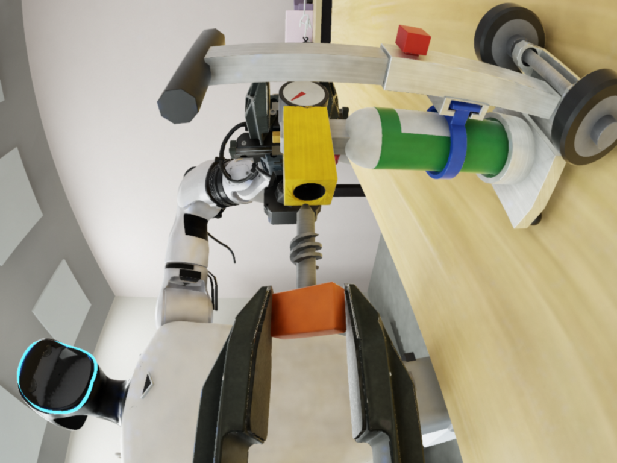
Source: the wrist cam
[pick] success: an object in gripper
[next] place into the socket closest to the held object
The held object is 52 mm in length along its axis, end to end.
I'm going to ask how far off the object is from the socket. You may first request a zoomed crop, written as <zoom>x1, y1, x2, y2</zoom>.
<zoom>250, 140, 370, 260</zoom>
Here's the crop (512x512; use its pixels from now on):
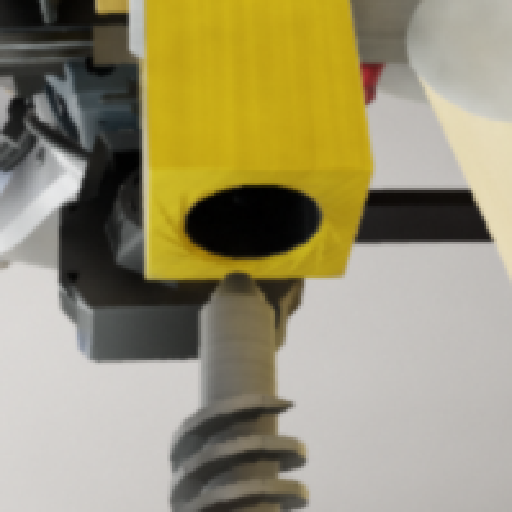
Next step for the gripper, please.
Tilt the object's back end 3.5 degrees right and 3.9 degrees away from the camera, pivoting on its leading end. Move the object 4 mm towards the camera. Then slide it straight in.
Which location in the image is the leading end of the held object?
(237, 276)
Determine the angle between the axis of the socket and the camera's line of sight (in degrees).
57.6
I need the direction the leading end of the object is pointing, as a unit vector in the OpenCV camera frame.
[-0.01, -0.87, 0.49]
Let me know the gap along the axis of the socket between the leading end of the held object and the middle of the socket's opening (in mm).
3
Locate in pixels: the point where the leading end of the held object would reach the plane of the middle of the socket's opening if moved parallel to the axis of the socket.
(235, 249)
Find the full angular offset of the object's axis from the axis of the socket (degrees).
5.3
